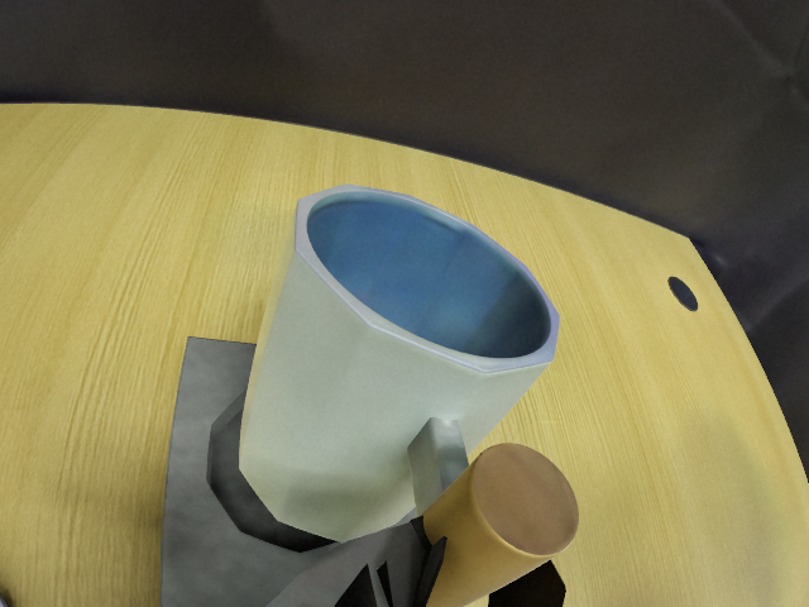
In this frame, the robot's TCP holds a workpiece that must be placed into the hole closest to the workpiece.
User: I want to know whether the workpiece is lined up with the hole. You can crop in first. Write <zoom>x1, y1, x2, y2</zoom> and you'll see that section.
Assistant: <zoom>90, 107, 590, 607</zoom>
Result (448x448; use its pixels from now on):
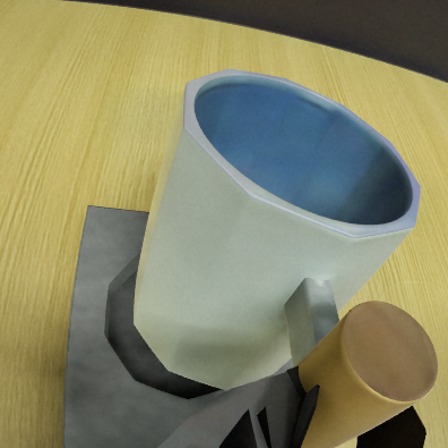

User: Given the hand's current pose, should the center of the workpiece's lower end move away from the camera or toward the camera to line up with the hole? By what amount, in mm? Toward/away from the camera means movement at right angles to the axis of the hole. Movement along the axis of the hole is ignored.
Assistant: toward, 3.8 mm

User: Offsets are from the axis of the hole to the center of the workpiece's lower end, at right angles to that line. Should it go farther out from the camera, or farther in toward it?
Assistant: Farther in toward the camera, 3.8 mm.

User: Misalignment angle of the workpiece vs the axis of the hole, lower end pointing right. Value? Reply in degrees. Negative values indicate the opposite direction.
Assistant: -1

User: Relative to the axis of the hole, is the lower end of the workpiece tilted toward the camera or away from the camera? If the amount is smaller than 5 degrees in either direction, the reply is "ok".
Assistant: toward

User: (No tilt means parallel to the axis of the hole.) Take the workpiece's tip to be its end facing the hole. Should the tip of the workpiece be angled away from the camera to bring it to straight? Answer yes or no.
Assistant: yes
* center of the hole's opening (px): (186, 315)
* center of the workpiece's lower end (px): (215, 310)
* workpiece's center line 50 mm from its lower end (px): (250, 246)
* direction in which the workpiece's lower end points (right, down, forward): [-0.40, 0.75, 0.53]
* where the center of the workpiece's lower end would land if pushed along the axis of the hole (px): (210, 319)
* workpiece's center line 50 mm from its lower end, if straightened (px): (237, 269)
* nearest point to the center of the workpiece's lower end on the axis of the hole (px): (189, 307)
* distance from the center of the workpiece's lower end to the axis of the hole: 12.7 mm
